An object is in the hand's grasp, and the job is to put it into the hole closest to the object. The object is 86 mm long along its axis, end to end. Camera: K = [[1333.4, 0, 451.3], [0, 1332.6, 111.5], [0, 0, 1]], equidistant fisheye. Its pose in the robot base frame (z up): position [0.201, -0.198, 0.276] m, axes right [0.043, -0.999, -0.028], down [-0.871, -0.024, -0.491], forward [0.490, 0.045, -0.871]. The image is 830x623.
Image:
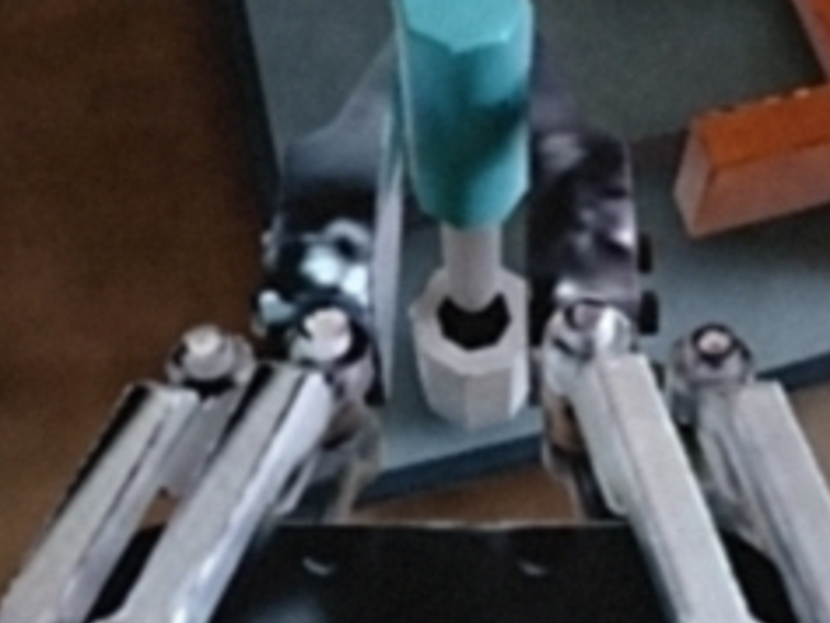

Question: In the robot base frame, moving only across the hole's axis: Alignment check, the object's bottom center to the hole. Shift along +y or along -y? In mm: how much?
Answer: -y, 0.3 mm
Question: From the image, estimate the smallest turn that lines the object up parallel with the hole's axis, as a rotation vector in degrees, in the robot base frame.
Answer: [0, -6, 0]
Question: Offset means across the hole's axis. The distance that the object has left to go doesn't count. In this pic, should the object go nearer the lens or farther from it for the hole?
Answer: Nearer
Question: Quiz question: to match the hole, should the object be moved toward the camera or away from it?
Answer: Toward it
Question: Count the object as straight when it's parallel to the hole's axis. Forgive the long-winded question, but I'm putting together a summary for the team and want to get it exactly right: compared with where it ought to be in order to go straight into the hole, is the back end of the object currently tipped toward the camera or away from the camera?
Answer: Away
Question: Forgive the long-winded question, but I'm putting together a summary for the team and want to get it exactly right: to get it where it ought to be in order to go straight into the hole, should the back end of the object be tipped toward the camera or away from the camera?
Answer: Toward
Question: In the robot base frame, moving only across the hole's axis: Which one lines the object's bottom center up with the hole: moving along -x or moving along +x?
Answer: -x
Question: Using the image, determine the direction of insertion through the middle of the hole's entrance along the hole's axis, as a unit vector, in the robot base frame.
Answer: [0.00, 0.00, -1.00]
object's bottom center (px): [473, 300]
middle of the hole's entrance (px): [474, 316]
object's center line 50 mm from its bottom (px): [467, 149]
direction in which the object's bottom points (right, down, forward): [0.03, 0.58, 0.81]
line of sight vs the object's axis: 27°
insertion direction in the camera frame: [0.03, 0.49, 0.87]
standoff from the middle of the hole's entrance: 1.7 mm
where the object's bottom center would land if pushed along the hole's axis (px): [473, 303]
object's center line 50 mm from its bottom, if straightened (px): [468, 179]
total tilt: 6°
